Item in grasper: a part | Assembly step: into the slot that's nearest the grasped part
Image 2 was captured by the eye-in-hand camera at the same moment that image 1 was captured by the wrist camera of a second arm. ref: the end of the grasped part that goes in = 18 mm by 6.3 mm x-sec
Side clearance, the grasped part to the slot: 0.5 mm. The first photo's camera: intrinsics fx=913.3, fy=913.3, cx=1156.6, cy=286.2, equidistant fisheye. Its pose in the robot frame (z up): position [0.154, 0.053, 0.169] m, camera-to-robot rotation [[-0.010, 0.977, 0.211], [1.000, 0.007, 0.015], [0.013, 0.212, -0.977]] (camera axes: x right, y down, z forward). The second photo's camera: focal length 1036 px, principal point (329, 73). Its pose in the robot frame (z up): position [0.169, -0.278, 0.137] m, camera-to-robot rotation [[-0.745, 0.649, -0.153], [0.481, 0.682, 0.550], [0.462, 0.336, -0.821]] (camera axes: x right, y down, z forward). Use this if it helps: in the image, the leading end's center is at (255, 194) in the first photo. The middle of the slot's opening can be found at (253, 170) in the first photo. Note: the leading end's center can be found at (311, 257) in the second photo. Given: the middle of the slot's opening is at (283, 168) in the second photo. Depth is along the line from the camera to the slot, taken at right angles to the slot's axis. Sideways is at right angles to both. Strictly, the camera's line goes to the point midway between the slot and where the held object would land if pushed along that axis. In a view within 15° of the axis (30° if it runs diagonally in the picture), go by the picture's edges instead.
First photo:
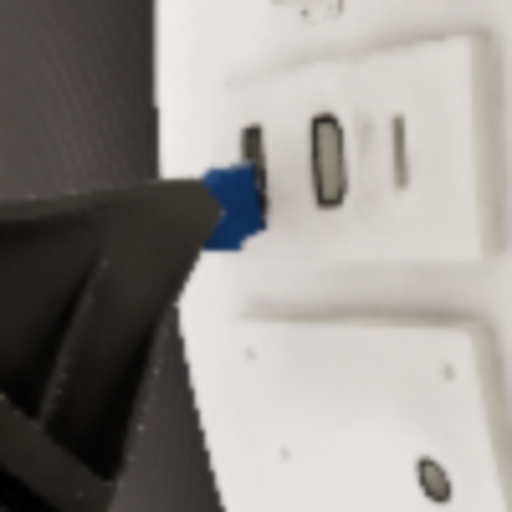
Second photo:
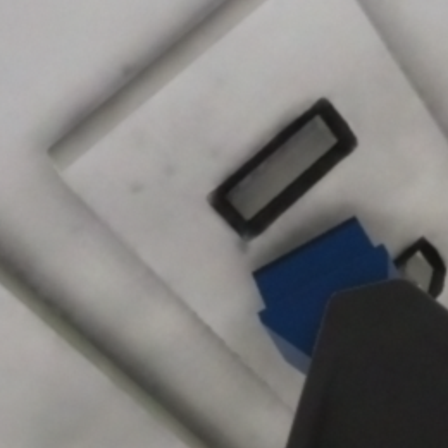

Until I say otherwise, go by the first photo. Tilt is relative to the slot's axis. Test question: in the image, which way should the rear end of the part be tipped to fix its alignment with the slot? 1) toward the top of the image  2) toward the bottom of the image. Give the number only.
1
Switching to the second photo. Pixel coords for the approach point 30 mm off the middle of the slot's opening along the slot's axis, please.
(381, 262)
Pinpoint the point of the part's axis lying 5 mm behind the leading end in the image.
(321, 277)
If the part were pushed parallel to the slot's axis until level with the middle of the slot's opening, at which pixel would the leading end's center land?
(290, 235)
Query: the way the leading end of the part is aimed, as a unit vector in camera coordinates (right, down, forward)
[-0.31, -0.44, 0.84]
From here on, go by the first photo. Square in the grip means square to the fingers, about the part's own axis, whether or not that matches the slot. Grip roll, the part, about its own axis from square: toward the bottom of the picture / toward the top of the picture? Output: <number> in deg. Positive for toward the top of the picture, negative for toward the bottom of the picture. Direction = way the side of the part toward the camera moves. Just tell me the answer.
-8
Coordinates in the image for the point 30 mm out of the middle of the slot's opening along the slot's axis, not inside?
(170, 186)
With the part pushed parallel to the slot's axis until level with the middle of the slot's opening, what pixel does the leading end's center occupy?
(275, 190)
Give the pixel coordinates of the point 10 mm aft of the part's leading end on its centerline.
(228, 207)
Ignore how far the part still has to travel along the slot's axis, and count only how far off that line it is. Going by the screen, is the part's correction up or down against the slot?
The correction is up on the screen.
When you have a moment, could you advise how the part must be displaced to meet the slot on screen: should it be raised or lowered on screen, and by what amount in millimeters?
Raised, 6.2 mm
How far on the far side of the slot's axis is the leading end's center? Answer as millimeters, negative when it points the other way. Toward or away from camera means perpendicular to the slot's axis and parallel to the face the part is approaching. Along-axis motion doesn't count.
-10.5
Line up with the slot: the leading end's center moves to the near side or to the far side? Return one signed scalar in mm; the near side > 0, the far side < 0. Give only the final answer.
-10.5
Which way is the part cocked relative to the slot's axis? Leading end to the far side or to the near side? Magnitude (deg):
near side, 1°
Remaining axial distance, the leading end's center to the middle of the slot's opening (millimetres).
7.5 mm
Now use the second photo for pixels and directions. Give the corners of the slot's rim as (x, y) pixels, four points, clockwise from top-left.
(223, 195), (318, 113), (340, 143), (248, 224)
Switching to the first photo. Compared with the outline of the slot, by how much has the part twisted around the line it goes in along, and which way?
Clockwise, 8°.
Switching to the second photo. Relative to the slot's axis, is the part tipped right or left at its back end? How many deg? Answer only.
left, 10°
